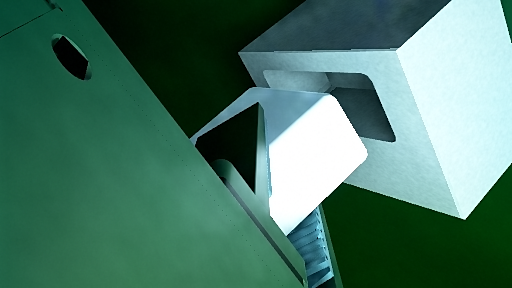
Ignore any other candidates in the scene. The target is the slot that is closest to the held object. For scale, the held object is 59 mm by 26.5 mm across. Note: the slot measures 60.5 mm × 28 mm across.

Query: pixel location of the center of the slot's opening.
(322, 102)
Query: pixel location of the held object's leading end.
(305, 115)
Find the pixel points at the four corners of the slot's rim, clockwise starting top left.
(260, 69), (368, 73), (398, 143), (289, 123)
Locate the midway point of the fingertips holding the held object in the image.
(259, 166)
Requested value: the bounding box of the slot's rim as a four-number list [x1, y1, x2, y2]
[260, 69, 398, 143]
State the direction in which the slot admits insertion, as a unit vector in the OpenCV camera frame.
[0.71, -0.62, 0.35]
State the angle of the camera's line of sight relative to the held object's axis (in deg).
69 degrees
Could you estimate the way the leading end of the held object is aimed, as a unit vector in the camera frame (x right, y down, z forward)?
[0.73, -0.64, 0.25]
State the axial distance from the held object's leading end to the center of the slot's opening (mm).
8.6 mm
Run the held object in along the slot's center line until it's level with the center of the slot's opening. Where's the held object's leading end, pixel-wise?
(321, 101)
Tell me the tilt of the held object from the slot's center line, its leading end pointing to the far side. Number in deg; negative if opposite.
-6
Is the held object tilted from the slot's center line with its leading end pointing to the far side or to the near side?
Near side
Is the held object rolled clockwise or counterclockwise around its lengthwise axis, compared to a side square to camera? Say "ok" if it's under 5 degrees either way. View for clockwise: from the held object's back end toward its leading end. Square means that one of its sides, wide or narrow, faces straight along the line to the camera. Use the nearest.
Clockwise
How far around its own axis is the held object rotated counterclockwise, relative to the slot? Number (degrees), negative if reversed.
5
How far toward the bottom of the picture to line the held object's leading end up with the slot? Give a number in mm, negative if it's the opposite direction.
0.7
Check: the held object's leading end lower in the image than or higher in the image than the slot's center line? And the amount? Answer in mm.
Higher, 0.7 mm
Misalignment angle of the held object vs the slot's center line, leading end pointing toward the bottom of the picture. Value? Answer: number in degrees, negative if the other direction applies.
0
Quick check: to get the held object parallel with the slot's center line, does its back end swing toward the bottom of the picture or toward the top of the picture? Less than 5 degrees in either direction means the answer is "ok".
ok
